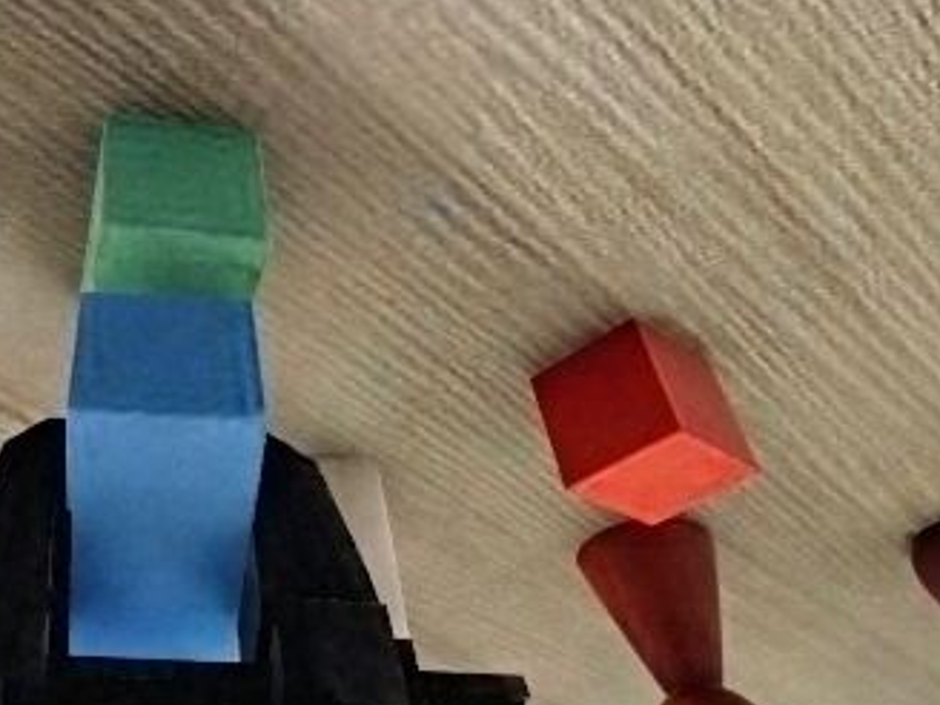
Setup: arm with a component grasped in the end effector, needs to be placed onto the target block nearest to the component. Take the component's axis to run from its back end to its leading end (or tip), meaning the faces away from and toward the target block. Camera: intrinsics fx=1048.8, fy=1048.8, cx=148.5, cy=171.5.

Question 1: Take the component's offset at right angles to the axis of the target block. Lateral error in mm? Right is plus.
-1 mm

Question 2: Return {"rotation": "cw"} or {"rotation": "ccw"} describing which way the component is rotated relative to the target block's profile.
{"rotation": "ccw"}

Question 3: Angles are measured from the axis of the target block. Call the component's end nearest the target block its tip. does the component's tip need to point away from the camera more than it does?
no

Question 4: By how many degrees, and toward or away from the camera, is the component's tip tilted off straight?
15 degrees, away from the camera.

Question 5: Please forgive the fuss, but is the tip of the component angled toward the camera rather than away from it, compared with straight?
No

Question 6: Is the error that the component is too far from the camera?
Yes

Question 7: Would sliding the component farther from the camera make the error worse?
Yes

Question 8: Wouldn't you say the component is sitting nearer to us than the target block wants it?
No
